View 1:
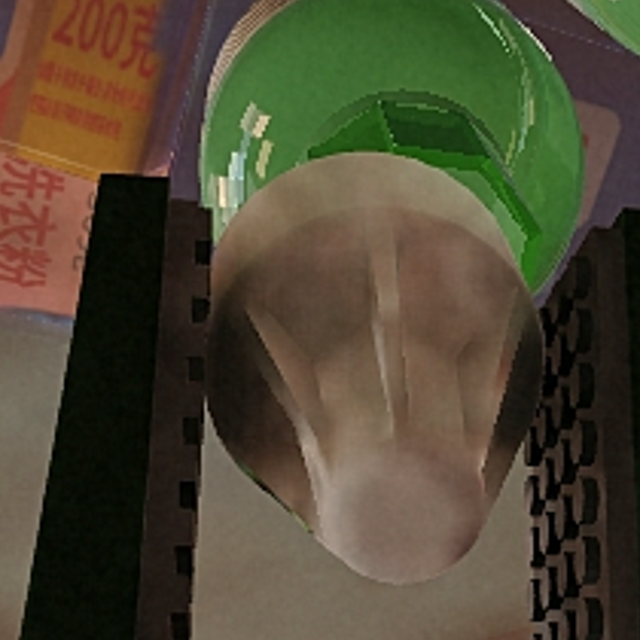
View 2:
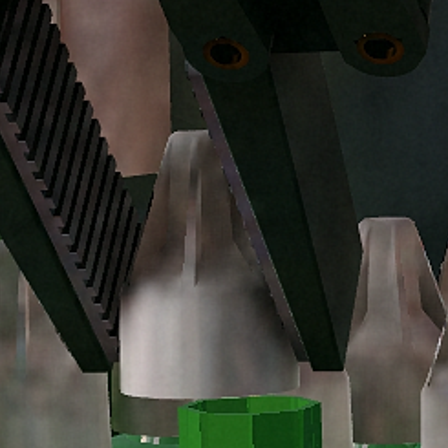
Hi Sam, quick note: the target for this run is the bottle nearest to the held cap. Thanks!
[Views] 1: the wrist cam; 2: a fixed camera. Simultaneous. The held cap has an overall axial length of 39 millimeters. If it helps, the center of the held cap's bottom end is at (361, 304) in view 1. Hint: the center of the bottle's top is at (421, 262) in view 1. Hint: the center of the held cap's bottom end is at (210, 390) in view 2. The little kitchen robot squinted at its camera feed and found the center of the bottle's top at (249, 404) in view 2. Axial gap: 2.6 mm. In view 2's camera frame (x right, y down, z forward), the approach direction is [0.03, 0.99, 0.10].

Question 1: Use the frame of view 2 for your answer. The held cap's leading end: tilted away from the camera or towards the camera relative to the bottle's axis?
Towards

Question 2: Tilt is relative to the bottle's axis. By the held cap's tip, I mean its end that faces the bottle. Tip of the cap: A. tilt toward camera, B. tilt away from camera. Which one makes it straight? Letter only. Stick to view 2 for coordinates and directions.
B

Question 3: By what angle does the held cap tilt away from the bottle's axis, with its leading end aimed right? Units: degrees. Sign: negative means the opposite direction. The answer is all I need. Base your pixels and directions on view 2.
0

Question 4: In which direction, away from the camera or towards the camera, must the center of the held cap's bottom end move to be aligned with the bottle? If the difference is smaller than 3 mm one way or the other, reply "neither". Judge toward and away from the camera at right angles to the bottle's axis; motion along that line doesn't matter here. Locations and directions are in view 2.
neither

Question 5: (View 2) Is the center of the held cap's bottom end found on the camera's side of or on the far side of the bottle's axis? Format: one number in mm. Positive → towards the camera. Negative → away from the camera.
1.7

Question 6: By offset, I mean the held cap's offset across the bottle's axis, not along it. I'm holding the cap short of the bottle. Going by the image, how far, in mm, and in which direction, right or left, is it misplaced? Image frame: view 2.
5.8 mm, left

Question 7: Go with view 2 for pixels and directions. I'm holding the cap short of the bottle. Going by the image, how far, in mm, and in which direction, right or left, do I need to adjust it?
5.8 mm, right
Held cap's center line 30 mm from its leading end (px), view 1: (392, 454)
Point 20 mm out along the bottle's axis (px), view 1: (450, 351)
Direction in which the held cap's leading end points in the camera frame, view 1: [-0.06, -0.35, 0.94]
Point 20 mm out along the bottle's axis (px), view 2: (245, 273)
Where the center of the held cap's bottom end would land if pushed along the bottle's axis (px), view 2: (210, 407)
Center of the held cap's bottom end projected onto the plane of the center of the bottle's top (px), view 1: (359, 294)

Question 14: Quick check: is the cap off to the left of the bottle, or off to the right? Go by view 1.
It's off to the left.

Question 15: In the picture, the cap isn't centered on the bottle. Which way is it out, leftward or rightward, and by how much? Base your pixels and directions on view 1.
Leftward, 5.9 mm
